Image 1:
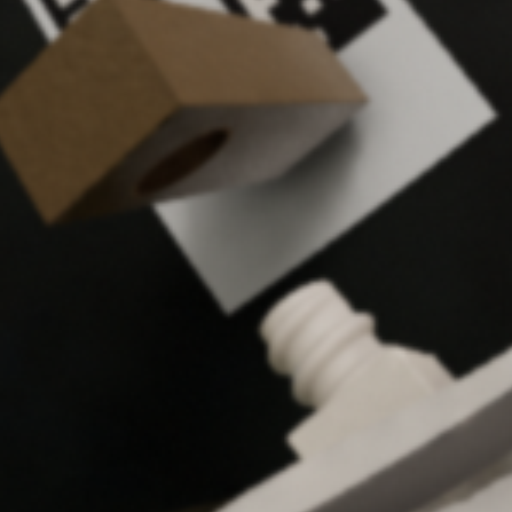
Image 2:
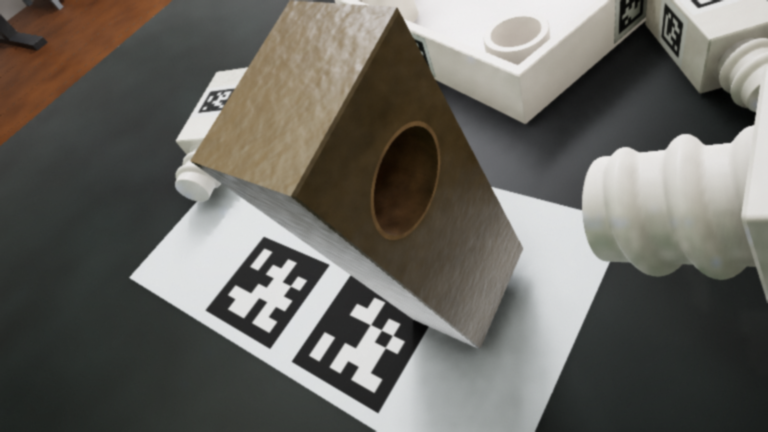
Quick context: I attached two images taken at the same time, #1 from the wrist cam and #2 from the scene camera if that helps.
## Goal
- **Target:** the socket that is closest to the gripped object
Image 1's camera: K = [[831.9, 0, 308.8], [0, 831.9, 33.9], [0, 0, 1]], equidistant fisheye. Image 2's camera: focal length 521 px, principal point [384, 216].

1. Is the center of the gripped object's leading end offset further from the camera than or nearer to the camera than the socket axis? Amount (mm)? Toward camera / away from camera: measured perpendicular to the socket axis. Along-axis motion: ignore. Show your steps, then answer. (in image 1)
Image 1: leading end at [295, 309], socket at [182, 163]
Image 2: leading end at [604, 209], socket at [408, 181]
Let g be the gap along the axis, d the offset away from image 1's camera, and s the offset to the right in image 1
s ≈ 2.1 mm
In image 1 it looks 41.9 mm out along the axis: 0.97 g + 0.24 d = 41.9
In image 2 it looks -5.0 mm across the axis (down is positive): 0.73 d - 0.68 s = -5.0
Solving: g = 44.4 mm, d = -4.9 mm
Final answer: 4.9 mm nearer

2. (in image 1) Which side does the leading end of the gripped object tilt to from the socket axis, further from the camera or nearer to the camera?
Further

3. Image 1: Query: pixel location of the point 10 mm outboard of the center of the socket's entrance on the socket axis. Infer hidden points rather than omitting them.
[205, 196]

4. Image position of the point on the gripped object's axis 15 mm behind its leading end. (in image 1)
[334, 359]

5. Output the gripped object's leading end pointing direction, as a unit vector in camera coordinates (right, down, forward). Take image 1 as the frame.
[-0.57, -0.58, 0.58]

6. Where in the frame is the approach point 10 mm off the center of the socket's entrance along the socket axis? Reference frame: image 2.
[444, 192]

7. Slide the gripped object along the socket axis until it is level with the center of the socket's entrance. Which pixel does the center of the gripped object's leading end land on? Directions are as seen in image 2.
[410, 160]

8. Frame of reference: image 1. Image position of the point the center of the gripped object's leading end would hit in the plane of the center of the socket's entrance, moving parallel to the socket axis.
[186, 154]
